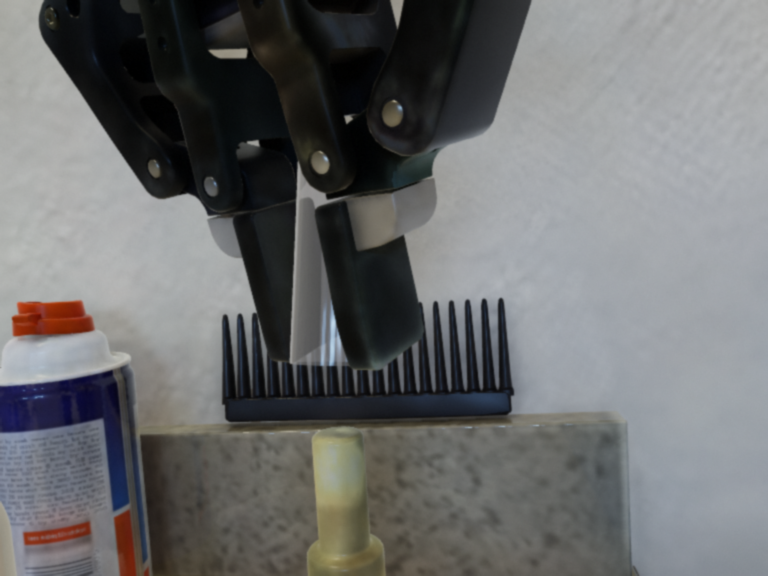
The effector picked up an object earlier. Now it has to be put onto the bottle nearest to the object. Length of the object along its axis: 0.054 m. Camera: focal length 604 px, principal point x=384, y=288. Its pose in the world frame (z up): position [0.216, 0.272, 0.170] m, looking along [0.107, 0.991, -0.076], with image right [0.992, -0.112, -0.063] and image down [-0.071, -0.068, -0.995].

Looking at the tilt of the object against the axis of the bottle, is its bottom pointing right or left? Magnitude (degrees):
Left, 5 deg

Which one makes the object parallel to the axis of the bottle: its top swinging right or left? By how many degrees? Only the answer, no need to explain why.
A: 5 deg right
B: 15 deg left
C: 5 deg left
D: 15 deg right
C

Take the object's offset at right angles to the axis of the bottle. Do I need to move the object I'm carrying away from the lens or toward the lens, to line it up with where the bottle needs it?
I need to move it toward the lens.

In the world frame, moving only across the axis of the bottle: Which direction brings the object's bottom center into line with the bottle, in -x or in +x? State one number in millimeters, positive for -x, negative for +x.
0.7

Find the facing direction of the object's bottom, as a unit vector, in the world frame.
[-0.09, -0.14, -0.99]

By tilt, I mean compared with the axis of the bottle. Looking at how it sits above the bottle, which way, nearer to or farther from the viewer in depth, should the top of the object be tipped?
Toward the viewer

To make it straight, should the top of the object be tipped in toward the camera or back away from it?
It should be tipped 8 degrees in toward the camera.

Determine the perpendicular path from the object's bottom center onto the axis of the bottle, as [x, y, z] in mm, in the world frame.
[-0.7, -2.3, 0.0]

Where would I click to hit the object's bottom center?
x=335, y=363

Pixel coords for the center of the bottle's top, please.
x=337, y=432

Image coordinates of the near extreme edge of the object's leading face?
x=336, y=366

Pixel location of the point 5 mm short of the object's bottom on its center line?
x=335, y=342

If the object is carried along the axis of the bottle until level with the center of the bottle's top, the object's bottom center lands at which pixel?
x=340, y=429

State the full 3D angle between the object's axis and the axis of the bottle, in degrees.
10 deg
